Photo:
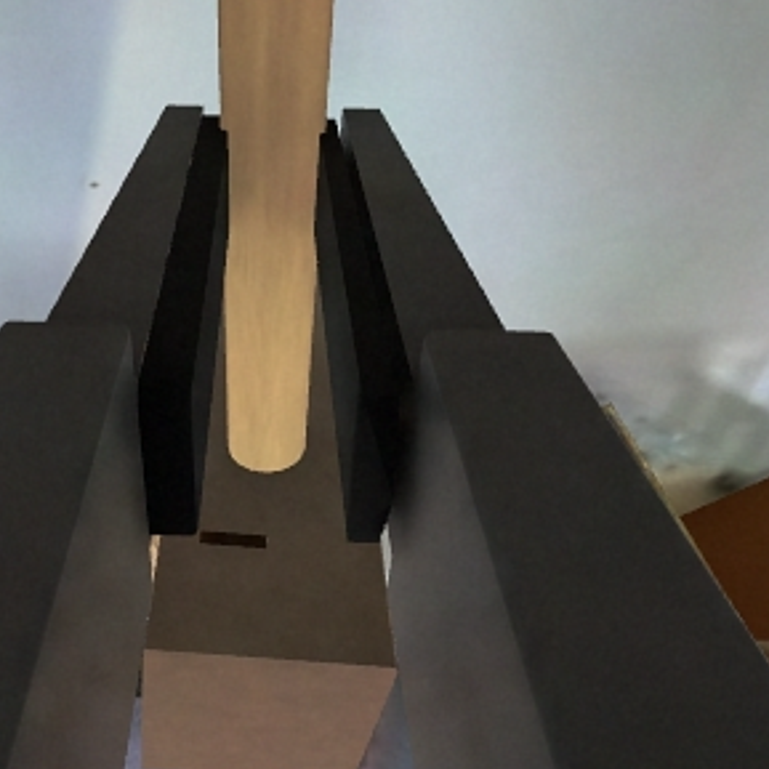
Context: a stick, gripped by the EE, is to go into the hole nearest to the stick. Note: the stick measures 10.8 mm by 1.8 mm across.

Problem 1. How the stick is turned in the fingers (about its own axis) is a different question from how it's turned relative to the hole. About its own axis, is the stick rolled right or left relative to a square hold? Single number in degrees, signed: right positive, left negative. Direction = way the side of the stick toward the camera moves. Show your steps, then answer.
Across its leading end, its midline runs from (240, 467) to (291, 468)
Square in the fingers, that would run from (240, 467) to (291, 468)
So it's rolled about 0°
=> 0

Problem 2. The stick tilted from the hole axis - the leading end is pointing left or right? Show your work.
Leading end at (265, 468)
50 mm back along its center line: (272, 167)
If it were straight, that would be at (313, 170)
The difference has a component of 41.0 px left
At about 9.35 px/mm, that's 41.0 / 9.35 = 4.4 mm
Its tail end leans asin(4.4 / 50) = 5° that way, so its leading end points right
=> right

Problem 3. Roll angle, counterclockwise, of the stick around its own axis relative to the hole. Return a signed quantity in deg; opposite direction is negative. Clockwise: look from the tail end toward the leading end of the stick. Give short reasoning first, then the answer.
Across its leading end, its midline runs from (240, 467) to (291, 468)
Matched to the hole, that would run from (240, 467) to (291, 468)
So it's rolled about 0°
=> 0

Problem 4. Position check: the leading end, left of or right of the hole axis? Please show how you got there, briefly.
Leading end at (265, 468), hole at (233, 539)
Gap along the axis ≈ 26.1 mm
Pushed straight in, it lands at (250, 568)
Its miss has a component of 20.5 px right
Scale that way ≈ 5.95 px/mm
Offset = 20.5 / 5.95 = 3.4 mm
=> right

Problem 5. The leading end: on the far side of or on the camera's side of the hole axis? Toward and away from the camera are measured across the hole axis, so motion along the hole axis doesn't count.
camera's side

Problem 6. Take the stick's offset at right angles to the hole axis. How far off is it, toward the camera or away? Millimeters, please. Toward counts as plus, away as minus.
+4.8 mm

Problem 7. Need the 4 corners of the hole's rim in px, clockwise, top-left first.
(200, 530), (266, 535), (266, 548), (199, 543)
